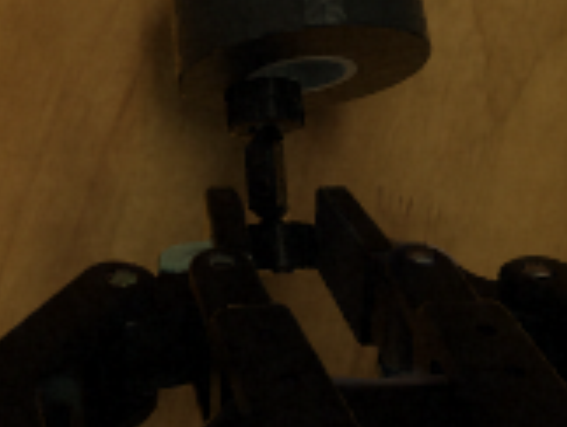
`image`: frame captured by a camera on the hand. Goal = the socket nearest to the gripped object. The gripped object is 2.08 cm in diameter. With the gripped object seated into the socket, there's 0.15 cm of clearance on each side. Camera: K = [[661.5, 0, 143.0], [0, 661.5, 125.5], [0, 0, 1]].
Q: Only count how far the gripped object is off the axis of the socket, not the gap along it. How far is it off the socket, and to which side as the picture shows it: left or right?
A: 10 mm to the left
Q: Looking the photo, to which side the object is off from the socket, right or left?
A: Left
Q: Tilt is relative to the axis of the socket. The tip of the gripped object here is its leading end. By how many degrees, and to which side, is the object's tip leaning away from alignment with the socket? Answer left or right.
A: 1.8 degrees, right
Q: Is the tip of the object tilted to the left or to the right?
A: The tip is tilted to the right.
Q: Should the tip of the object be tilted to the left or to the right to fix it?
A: The tip should be tilted to the left.
